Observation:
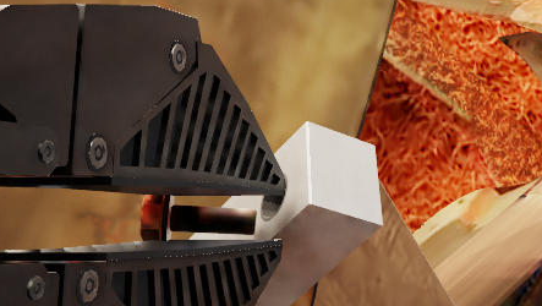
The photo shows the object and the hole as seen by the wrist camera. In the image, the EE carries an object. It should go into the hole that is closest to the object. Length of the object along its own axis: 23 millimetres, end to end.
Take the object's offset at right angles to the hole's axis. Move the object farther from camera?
Yes
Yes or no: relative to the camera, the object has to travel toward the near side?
No
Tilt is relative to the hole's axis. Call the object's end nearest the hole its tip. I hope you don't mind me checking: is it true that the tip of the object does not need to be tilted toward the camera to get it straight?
Yes
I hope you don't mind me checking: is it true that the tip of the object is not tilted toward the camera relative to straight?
No
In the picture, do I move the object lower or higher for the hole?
Move it higher in the picture.
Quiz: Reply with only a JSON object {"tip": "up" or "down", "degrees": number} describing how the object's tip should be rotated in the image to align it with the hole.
{"tip": "down", "degrees": 15}
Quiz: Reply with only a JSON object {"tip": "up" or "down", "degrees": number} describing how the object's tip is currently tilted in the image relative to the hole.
{"tip": "up", "degrees": 15}
